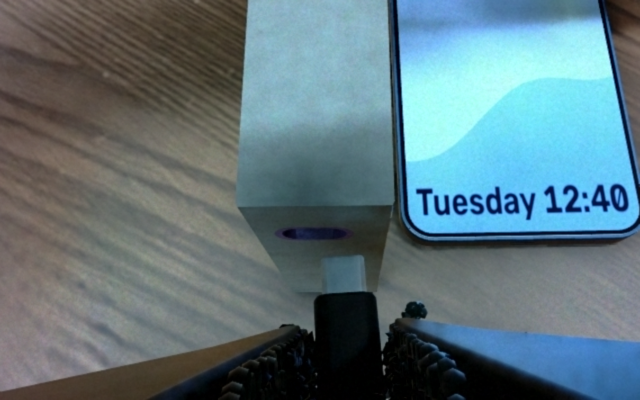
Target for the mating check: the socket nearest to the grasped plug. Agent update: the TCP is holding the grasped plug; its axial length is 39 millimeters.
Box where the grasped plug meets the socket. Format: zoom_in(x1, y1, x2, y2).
zoom_in(180, 170, 410, 400)
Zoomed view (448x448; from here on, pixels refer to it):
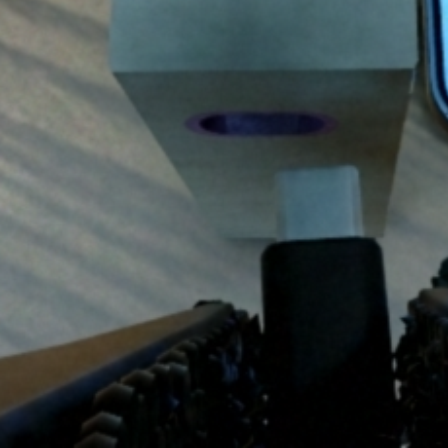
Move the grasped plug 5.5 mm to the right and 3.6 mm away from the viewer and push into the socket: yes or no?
No. That move goes the wrong way. Tilt the grasped plug's tail end 3° to the left and 6° away from the viewer, pivoting on its leading end. Shift the grasped plug 5.5 mm to the left and 3.6 mm away from the viewer. Then slide it straight in.
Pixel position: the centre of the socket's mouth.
[261, 124]
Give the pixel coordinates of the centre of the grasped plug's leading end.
[315, 170]
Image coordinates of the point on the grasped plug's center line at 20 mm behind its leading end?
[330, 379]
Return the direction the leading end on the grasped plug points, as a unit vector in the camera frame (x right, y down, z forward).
[-0.05, -0.91, 0.42]
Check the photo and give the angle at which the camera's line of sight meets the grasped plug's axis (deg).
71°
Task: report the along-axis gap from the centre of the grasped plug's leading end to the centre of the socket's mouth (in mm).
5.7 mm
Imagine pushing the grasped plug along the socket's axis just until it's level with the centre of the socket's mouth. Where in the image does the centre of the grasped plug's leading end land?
[315, 115]
